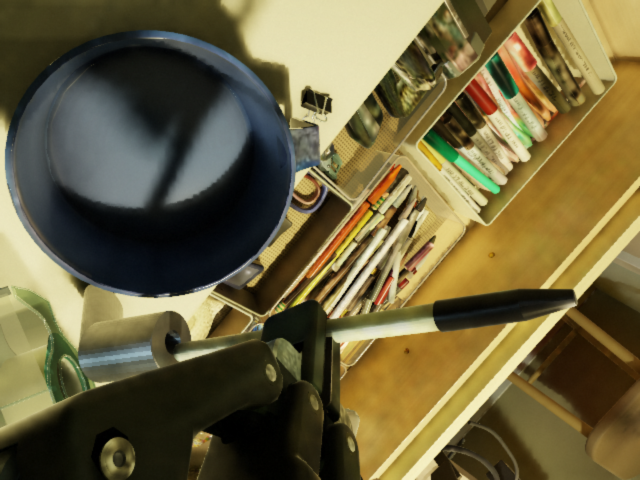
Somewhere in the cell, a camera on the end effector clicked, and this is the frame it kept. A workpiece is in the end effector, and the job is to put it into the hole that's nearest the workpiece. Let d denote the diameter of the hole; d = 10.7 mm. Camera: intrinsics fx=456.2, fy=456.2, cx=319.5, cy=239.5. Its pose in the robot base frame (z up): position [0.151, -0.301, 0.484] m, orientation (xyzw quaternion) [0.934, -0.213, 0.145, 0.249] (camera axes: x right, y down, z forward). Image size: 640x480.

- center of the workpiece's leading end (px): [180, 352]
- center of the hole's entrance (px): [173, 342]
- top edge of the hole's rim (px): [172, 329]
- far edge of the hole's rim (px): [180, 341]
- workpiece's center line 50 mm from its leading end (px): [266, 340]
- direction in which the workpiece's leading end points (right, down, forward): [-0.80, 0.23, 0.56]
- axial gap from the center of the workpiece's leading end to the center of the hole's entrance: 3.5 mm
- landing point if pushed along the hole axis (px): [173, 353]
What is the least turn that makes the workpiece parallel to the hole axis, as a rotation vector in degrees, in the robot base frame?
[7, 11, -10]
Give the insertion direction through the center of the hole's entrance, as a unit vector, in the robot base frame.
[-0.85, 0.00, -0.53]
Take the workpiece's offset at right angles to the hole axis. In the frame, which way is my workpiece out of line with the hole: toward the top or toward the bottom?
bottom
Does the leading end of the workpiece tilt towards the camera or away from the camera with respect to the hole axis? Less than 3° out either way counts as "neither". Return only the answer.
away
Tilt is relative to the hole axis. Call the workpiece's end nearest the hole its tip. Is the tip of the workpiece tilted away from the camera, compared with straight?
Yes
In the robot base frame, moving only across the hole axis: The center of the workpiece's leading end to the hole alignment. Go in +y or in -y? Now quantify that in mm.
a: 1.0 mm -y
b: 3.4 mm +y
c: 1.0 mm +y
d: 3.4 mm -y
b
